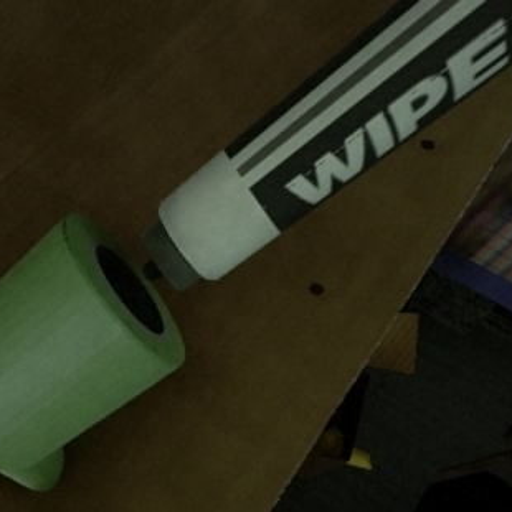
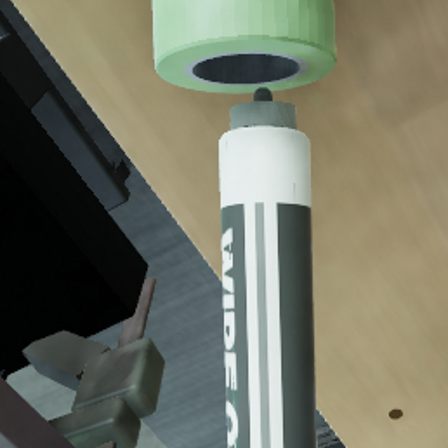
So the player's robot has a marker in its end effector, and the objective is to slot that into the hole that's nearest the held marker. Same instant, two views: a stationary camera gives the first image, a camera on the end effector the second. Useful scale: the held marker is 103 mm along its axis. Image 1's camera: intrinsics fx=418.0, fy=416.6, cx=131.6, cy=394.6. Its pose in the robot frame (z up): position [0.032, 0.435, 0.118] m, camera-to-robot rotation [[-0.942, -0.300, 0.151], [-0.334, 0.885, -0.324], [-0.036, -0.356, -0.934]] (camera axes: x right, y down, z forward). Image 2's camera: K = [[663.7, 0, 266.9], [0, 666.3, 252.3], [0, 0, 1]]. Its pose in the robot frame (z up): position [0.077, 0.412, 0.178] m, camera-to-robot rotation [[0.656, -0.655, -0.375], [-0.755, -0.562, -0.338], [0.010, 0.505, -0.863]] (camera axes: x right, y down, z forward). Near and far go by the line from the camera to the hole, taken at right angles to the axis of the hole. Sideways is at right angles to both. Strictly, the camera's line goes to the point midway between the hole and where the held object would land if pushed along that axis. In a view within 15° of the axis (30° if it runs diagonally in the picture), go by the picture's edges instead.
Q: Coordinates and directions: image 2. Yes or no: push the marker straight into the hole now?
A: No. Move the marker 3 mm to the left and 4 mm nearer to the camera. Then slide it straight in.
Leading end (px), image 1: (144,277)
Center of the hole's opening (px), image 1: (131,289)
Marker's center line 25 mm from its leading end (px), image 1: (257,187)
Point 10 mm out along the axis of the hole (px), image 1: (174,255)
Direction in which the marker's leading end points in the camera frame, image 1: [-0.76, 0.50, 0.40]
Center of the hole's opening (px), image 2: (246,70)
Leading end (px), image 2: (262,87)
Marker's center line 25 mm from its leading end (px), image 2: (265,214)
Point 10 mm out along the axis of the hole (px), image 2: (248,122)
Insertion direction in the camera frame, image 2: [-0.04, -1.00, 0.02]
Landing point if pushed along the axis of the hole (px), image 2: (262,75)
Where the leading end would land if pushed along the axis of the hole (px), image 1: (135,284)
